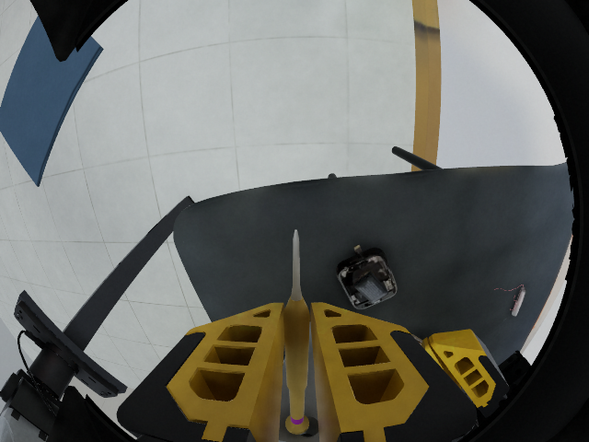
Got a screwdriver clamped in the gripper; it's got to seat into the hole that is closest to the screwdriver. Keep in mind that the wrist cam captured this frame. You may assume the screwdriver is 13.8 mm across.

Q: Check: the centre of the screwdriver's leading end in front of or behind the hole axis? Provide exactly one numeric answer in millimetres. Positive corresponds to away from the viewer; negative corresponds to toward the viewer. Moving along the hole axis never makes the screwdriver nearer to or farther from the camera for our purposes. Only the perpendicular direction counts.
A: -1
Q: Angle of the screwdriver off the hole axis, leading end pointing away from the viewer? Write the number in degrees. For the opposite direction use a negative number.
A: -4
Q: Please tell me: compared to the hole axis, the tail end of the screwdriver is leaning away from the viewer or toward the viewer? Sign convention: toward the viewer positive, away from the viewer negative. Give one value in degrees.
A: -4
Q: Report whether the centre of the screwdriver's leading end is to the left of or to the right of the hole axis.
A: left
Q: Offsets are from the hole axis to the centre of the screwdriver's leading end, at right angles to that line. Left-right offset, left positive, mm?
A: 6 mm
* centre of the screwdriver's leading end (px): (297, 425)
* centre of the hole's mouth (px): (307, 426)
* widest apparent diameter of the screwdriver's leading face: 23 px
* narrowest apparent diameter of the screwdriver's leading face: 19 px
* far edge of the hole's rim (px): (308, 416)
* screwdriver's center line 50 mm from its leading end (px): (297, 382)
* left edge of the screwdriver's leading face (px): (285, 424)
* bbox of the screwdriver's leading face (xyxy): [285, 415, 308, 435]
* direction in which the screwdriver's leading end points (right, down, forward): [0.01, 0.94, 0.35]
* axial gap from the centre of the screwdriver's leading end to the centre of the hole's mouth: 4 mm
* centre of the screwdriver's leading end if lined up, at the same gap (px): (307, 424)
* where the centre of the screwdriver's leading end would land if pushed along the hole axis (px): (297, 427)
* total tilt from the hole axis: 4 degrees
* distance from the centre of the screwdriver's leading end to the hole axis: 6 mm
